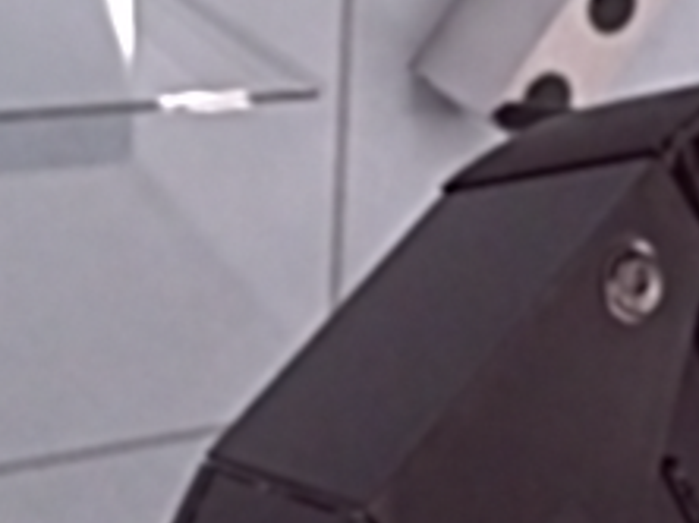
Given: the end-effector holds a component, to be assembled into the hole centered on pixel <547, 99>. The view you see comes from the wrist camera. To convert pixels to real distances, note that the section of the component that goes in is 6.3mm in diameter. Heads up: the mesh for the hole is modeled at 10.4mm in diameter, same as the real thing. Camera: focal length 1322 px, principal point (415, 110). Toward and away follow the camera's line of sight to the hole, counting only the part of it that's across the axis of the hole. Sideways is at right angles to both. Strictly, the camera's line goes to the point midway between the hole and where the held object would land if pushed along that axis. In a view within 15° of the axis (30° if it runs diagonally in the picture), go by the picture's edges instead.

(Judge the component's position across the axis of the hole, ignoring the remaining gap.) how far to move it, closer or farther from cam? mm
farther, 7.7 mm
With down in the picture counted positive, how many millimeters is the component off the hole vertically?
6.6 mm
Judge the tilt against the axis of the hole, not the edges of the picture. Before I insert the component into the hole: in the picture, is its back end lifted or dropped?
Lifted
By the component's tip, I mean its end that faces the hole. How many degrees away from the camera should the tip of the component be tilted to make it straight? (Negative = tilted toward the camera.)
-11°
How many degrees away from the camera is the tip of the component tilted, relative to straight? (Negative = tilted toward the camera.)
11°
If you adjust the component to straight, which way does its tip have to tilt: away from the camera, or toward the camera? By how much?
Toward the camera, 11 degrees
